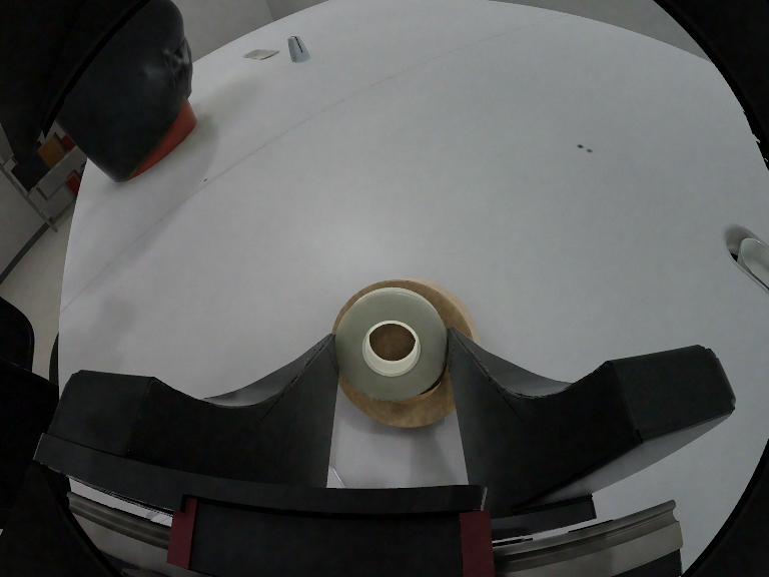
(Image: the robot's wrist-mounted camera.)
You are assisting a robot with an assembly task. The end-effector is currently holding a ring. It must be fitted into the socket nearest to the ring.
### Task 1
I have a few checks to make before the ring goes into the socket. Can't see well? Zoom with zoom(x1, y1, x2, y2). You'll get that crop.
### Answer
zoom(250, 220, 510, 480)
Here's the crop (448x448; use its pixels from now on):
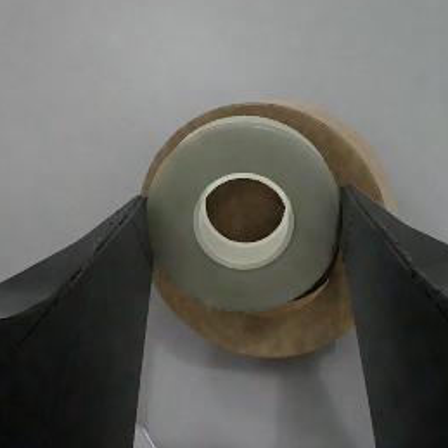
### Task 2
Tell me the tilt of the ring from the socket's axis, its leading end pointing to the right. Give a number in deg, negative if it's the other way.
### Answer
-17.4
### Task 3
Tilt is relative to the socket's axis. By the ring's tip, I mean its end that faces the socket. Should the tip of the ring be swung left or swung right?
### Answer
It should be swung right.
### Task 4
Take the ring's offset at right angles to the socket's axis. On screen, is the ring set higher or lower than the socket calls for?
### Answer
higher
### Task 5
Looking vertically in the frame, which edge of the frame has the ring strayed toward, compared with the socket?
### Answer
The top edge
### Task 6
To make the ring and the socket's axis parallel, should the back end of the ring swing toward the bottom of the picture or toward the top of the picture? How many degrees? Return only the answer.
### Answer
Up, 1.7°
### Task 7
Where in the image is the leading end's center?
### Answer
(245, 204)
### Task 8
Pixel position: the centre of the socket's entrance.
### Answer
(254, 236)
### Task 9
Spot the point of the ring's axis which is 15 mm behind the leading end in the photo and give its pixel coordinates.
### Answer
(243, 219)
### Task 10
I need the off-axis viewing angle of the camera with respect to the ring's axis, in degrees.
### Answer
13.7°
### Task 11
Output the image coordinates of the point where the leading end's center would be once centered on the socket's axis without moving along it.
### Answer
(240, 247)
